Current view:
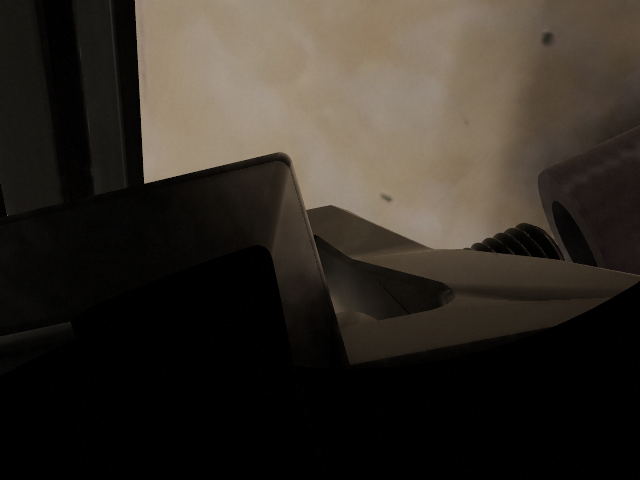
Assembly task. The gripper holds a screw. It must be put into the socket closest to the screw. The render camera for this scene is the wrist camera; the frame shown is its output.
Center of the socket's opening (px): (576, 247)
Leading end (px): (548, 258)
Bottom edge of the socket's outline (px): (600, 294)
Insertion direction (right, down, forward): [0.90, -0.42, -0.10]
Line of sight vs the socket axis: 78 deg
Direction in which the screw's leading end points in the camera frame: [0.91, -0.38, 0.15]
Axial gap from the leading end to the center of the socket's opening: 7 mm
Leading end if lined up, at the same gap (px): (538, 264)
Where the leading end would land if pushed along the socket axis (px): (589, 240)
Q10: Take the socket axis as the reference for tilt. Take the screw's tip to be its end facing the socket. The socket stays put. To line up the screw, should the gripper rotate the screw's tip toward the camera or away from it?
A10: Rotate the tip 15° toward the camera.
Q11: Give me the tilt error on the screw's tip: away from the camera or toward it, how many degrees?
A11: Away from the camera, 15°
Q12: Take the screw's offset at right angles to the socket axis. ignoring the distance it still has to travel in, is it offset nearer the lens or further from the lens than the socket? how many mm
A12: nearer the lens, 11 mm
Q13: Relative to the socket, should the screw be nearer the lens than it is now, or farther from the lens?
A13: Farther
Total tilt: 15 deg
